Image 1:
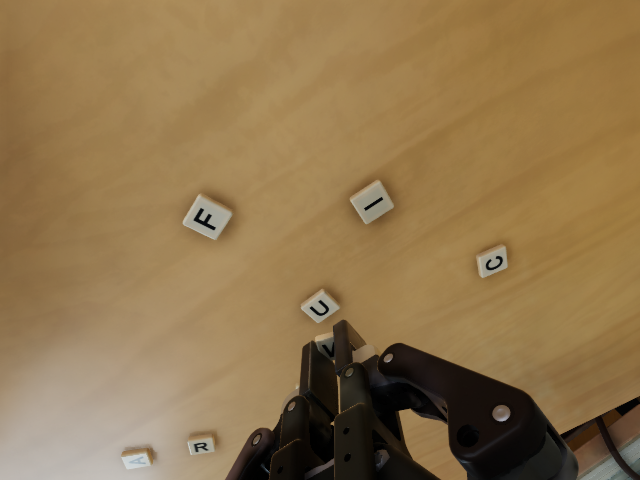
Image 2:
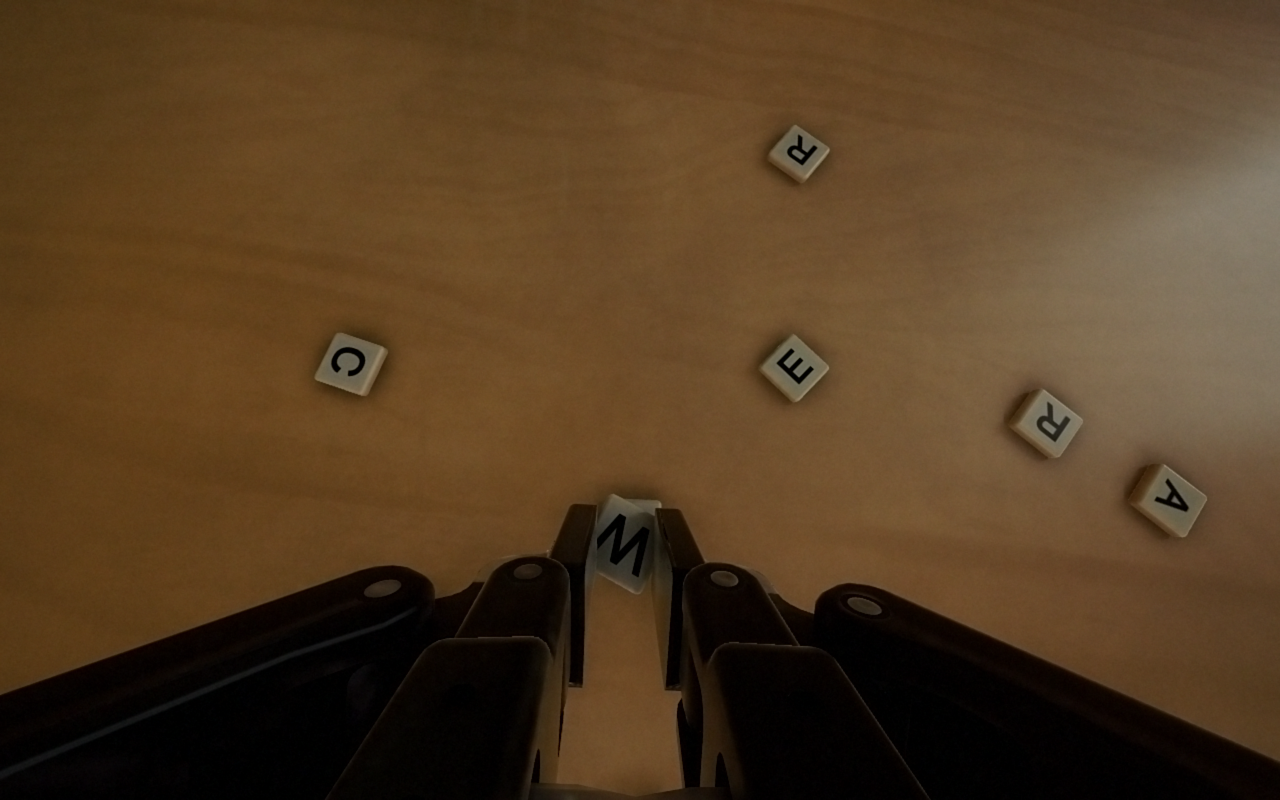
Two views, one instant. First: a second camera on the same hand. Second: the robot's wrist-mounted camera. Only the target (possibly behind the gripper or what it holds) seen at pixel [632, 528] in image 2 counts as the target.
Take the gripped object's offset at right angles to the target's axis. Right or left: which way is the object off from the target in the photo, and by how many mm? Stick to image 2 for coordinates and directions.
Left, 2 mm
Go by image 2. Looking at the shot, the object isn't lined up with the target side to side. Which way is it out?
Left
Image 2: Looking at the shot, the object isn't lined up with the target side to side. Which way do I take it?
Right
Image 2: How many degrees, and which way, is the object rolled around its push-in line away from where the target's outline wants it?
26° clockwise.
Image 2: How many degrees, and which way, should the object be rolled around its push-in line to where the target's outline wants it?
26° counterclockwise.
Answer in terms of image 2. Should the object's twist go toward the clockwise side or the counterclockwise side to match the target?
counterclockwise
